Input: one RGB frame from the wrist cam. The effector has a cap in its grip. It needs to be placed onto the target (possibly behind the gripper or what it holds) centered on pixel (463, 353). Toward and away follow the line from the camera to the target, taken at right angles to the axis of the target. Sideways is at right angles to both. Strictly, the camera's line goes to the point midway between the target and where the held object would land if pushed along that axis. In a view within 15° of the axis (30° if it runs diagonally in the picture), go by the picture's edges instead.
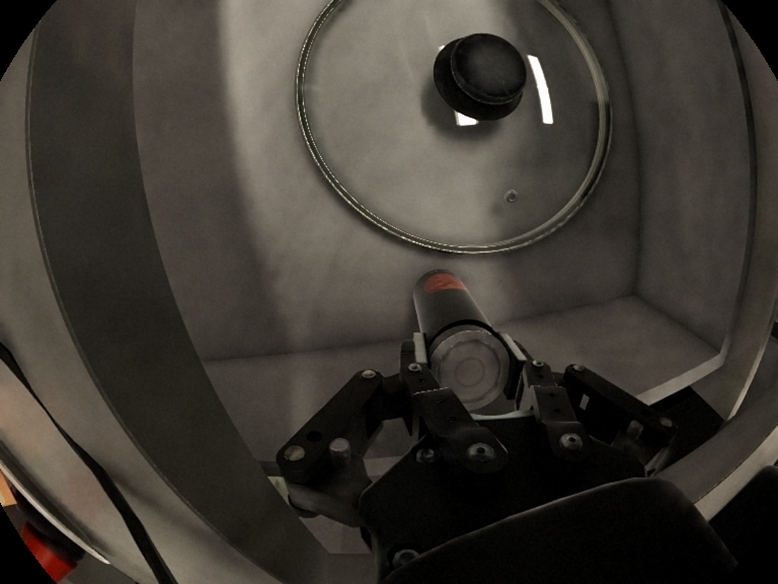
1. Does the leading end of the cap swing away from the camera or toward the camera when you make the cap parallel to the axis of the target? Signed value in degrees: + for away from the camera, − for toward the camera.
-15
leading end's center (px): (464, 363)
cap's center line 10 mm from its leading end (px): (468, 370)
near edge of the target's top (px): (451, 322)
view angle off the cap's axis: 22°
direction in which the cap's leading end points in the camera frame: [0.03, -0.09, 1.00]
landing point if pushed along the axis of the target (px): (460, 354)
